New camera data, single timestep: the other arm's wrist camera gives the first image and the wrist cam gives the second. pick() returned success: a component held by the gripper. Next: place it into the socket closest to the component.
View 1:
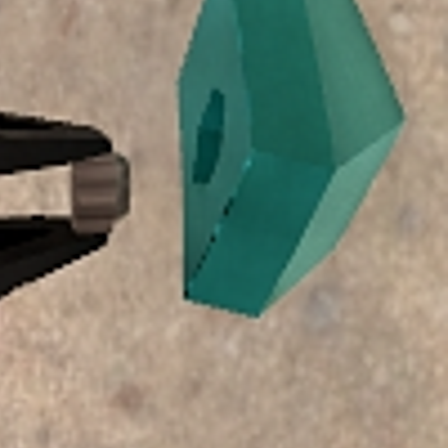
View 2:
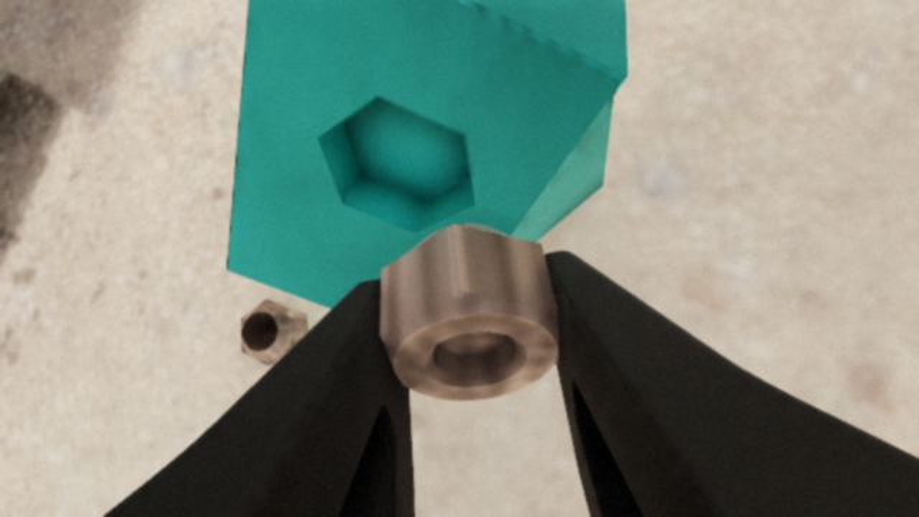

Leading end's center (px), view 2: (463, 258)
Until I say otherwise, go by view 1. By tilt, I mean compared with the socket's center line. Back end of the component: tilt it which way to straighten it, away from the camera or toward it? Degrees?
Toward the camera, 4.9°
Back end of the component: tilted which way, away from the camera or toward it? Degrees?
Away from the camera, 4.9°
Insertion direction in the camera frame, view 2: [0.18, -0.74, 0.65]
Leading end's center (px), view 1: (127, 186)
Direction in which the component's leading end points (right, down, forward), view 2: [-0.08, -0.74, 0.66]
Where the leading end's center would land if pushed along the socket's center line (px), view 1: (195, 202)
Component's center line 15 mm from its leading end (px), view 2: (475, 357)
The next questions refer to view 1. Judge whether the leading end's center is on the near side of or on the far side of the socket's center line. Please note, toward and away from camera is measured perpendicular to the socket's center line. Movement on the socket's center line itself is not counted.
Far side
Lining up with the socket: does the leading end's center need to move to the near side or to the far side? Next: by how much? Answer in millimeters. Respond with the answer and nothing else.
Near side, 1 mm
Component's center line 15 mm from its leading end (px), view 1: (73, 189)
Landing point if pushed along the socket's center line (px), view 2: (486, 162)
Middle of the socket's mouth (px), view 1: (209, 140)
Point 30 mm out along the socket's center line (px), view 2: (338, 321)
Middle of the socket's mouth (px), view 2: (398, 172)
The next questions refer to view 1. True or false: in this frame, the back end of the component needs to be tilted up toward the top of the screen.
True
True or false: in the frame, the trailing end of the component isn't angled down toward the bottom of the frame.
False
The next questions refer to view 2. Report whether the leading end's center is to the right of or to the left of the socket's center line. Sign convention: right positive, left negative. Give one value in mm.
+13
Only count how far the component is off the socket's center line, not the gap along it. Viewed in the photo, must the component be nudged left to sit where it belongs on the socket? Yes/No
Yes
